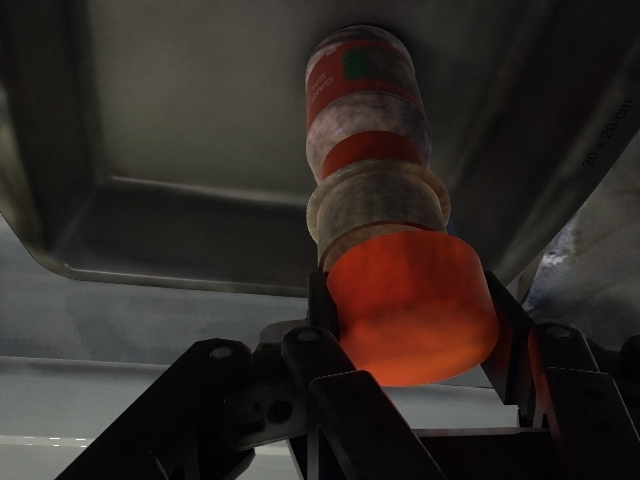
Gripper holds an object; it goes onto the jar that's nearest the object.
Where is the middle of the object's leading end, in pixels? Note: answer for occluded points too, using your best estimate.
[402, 279]
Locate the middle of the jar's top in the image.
[385, 269]
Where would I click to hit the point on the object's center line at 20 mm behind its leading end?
[414, 342]
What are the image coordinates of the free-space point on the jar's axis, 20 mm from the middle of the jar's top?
[394, 326]
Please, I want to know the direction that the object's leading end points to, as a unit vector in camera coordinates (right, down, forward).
[-0.06, -0.77, 0.64]
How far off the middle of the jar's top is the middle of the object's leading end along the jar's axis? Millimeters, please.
3.4 mm
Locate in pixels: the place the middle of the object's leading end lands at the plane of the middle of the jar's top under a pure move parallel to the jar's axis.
[401, 270]
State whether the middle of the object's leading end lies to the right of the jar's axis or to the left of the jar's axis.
right
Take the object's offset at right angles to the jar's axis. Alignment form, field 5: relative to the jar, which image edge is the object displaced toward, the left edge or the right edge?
Right edge
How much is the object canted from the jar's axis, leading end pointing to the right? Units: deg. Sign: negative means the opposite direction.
-1
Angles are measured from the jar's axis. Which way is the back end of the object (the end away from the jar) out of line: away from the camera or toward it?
Away from the camera
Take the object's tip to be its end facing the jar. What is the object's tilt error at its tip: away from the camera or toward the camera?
The tip is off by 6° toward the camera.
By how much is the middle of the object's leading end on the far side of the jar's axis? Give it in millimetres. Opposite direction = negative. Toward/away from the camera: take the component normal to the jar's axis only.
1.5
